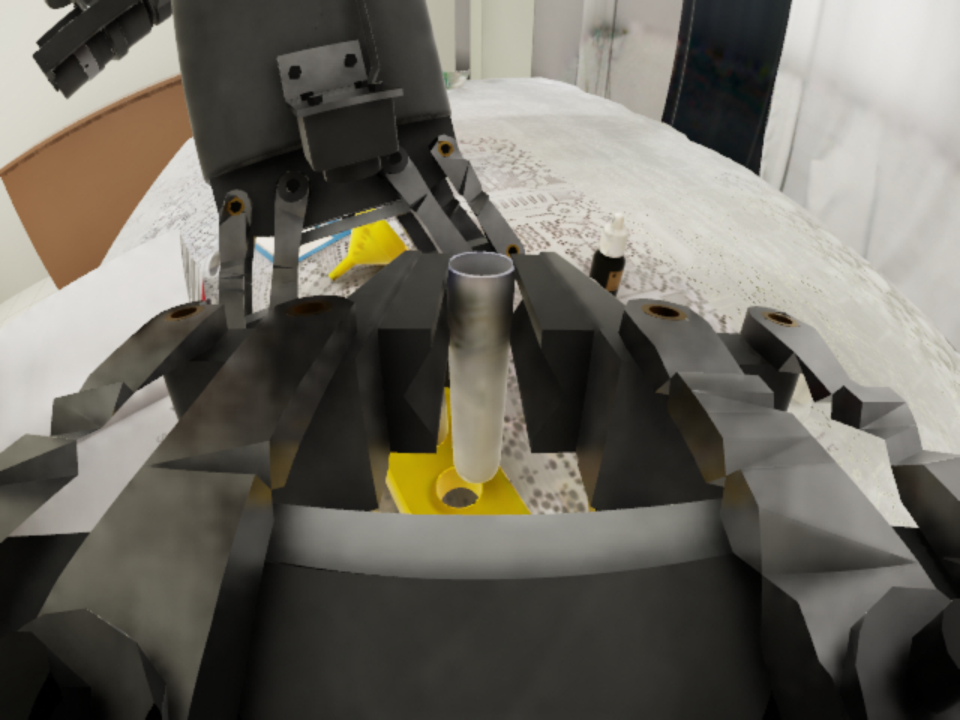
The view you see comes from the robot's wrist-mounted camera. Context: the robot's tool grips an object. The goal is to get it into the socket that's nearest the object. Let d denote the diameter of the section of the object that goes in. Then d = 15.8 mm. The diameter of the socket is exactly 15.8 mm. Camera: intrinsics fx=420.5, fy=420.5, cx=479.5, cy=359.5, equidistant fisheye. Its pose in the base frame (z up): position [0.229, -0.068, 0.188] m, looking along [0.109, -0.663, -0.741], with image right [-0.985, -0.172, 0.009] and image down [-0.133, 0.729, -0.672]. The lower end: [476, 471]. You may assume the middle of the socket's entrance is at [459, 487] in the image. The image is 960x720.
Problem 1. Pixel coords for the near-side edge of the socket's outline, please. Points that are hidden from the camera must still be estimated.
[459, 507]

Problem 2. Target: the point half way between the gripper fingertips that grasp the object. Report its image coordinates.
[480, 295]

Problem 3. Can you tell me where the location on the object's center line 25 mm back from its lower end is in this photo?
[477, 419]

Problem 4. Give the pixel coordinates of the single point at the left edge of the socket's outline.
[436, 487]

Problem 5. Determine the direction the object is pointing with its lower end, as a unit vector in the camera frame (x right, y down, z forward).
[-0.02, 0.82, 0.58]

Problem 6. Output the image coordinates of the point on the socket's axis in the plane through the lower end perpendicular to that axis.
[458, 481]

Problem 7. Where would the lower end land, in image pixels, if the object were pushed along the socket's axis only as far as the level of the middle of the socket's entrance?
[476, 477]

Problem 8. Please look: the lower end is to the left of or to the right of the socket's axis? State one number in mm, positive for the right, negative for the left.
6.3

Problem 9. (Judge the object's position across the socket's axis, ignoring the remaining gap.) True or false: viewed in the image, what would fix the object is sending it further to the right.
False

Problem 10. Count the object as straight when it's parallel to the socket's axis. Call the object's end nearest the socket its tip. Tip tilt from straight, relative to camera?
13° toward the camera.

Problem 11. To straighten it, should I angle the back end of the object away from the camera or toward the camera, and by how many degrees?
Toward the camera, 13 degrees

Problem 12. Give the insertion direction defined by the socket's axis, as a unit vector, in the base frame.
[0.00, 0.00, -1.00]

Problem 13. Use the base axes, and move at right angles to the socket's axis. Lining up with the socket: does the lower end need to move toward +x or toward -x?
+x

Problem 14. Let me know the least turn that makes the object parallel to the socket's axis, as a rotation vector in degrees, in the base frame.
[-13, -1, 0]

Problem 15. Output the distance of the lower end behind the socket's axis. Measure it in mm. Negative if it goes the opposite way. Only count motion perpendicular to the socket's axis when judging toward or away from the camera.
3.5

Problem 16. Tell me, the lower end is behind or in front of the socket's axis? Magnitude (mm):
3.5 mm behind

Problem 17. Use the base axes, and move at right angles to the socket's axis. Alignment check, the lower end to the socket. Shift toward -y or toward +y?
+y
